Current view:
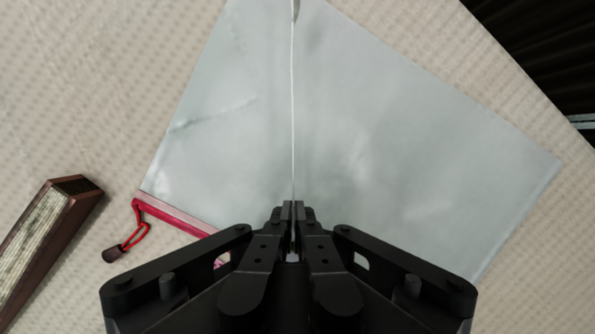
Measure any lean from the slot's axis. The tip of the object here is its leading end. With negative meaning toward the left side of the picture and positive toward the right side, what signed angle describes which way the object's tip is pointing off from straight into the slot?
+14.4°

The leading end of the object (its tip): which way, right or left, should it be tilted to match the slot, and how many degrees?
Left, 14.4°

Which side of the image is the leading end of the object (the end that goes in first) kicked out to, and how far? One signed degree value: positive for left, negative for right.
-14.4°

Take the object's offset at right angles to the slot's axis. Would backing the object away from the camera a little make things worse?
Yes

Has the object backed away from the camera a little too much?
Yes

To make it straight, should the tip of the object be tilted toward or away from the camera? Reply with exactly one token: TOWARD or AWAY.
TOWARD
